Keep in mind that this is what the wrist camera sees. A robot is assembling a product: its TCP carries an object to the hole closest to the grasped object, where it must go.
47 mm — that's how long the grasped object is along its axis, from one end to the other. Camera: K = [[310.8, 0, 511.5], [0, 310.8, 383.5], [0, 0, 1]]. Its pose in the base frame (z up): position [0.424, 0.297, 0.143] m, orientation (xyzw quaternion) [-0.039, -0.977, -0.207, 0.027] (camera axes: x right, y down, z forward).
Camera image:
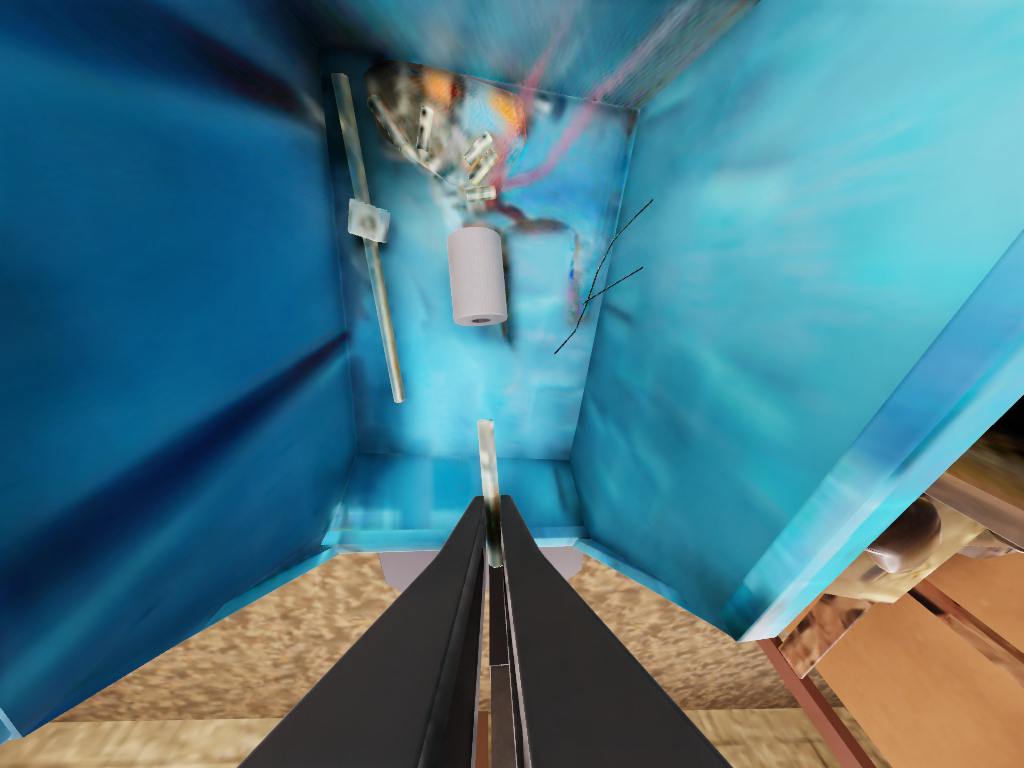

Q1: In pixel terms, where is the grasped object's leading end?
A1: (485, 419)

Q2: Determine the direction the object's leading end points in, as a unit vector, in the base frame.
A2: [-0.01, -0.91, -0.41]

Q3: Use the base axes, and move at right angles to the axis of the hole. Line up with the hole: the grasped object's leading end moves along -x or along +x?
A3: -x

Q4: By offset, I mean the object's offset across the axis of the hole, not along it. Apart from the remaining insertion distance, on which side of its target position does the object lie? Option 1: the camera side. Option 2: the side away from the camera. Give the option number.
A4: 1

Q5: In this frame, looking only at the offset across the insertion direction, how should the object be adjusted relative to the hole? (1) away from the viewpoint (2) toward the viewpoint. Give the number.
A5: 1

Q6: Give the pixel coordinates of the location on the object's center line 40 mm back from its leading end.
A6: (494, 542)

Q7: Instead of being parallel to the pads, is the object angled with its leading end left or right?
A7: left

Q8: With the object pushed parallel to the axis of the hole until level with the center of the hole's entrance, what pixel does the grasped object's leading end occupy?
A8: (476, 316)

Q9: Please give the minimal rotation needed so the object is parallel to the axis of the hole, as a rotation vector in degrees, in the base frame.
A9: [0, 0, 0]

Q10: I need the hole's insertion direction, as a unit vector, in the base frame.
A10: [0.00, -0.91, -0.41]

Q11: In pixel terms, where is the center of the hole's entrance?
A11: (480, 320)
